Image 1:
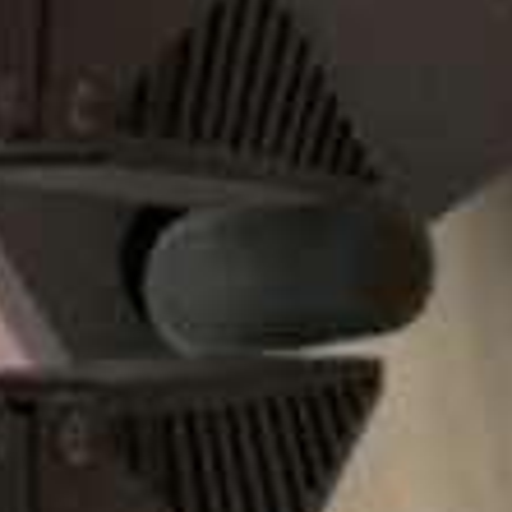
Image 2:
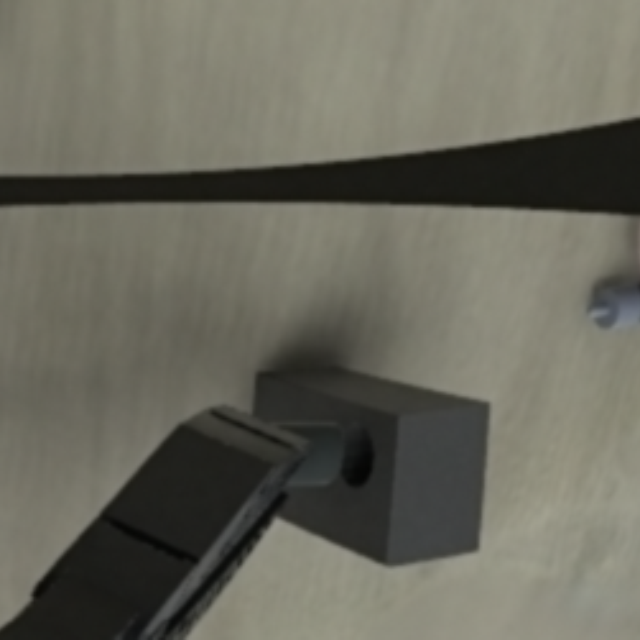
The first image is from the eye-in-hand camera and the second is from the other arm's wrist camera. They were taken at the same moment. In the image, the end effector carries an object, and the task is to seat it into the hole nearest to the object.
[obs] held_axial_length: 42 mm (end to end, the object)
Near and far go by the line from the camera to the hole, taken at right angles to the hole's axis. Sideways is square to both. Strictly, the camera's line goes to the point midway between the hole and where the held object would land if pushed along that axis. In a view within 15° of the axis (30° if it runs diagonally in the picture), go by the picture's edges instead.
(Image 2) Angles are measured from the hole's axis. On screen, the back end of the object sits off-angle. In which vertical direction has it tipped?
Up
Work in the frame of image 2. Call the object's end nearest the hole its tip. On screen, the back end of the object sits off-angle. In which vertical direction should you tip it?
Down
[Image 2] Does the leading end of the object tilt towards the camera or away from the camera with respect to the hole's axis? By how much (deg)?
towards, 9°
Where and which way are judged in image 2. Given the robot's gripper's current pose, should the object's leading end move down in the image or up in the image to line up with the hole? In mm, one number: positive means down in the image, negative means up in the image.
+1
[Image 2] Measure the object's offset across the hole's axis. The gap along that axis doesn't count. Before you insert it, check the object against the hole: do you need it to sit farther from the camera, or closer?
Farther
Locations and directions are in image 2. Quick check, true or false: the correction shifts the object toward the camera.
False
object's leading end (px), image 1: (201, 284)
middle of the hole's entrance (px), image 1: (187, 263)
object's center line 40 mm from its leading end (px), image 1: (385, 284)
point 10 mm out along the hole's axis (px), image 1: (211, 263)
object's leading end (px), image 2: (334, 453)
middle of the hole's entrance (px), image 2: (355, 455)
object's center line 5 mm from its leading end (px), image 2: (315, 453)
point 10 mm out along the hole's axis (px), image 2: (321, 459)
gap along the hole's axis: 7 mm
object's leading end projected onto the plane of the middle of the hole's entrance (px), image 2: (359, 450)
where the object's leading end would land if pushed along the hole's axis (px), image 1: (183, 284)
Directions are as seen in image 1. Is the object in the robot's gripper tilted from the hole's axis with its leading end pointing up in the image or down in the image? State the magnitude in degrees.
down, 1°
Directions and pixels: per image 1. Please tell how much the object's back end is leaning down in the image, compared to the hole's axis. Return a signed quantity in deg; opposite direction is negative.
-1
